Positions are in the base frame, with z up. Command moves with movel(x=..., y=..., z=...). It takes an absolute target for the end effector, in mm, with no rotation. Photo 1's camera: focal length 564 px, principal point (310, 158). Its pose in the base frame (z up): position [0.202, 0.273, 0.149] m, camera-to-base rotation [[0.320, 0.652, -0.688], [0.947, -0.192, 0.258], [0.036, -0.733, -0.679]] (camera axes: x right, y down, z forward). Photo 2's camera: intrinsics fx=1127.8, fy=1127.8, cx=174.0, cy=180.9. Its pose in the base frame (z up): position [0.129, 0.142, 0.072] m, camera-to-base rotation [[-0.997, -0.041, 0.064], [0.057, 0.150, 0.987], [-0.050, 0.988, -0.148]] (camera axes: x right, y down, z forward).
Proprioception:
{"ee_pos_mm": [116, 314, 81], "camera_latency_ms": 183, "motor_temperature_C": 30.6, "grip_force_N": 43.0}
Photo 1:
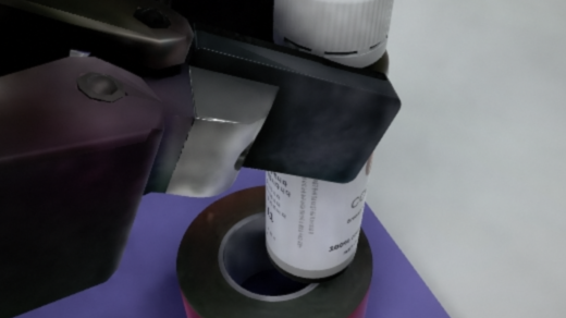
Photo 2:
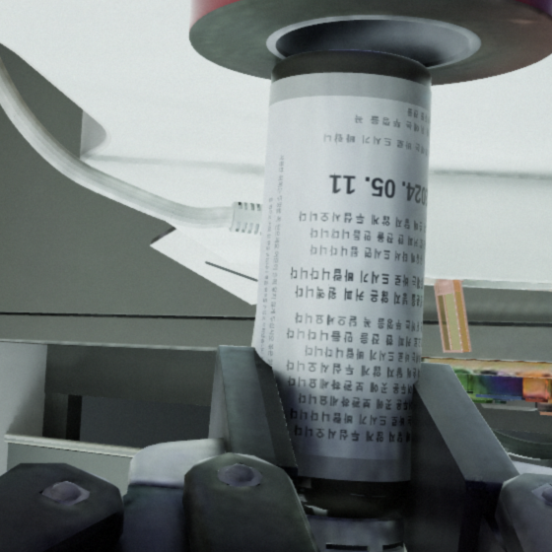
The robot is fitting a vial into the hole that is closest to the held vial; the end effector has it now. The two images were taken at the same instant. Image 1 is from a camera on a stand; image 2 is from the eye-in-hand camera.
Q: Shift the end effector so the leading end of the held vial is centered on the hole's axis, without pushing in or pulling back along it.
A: movel(x=114, y=305, z=81)
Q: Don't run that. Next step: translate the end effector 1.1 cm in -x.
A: movel(x=105, y=314, z=81)
